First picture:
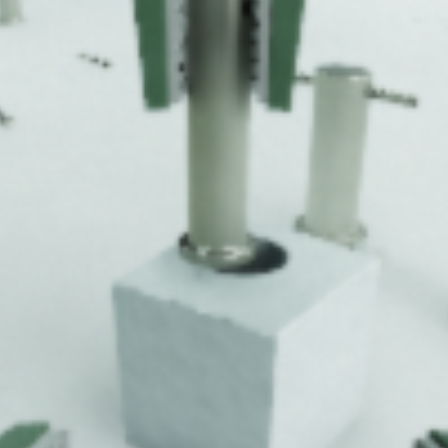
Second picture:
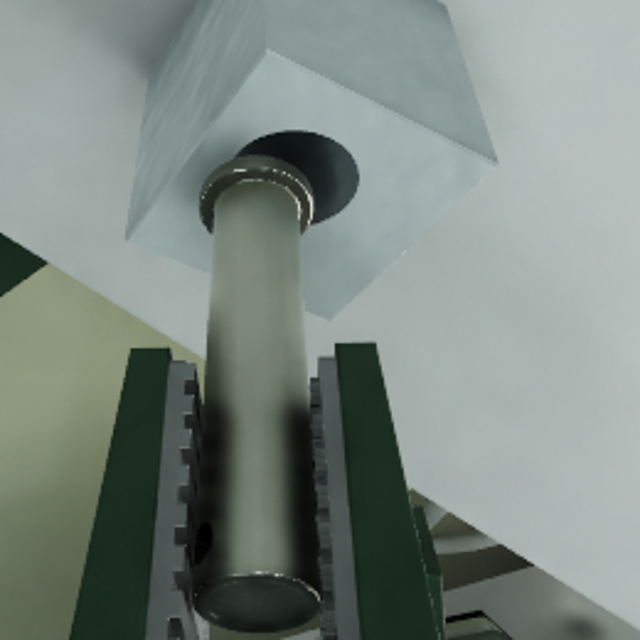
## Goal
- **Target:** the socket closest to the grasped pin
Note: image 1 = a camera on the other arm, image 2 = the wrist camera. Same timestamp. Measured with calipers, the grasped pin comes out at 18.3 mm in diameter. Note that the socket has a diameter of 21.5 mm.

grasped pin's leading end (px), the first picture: (217, 253)
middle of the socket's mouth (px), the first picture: (243, 255)
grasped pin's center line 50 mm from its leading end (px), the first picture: (219, 46)
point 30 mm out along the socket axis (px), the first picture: (246, 138)
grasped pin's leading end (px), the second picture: (256, 197)
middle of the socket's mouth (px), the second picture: (292, 181)
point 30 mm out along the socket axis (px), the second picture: (301, 333)
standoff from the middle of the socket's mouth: 1.4 mm
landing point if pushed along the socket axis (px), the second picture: (256, 191)
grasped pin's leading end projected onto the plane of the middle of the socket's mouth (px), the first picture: (217, 258)

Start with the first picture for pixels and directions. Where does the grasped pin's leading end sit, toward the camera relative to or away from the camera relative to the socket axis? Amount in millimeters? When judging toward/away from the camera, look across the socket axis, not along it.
toward, 2.0 mm

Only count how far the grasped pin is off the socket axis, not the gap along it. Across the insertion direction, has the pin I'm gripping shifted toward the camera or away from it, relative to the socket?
It has shifted toward the camera.

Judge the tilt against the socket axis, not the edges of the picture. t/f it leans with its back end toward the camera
false

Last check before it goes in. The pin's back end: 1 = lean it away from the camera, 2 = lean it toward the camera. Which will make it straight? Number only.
2
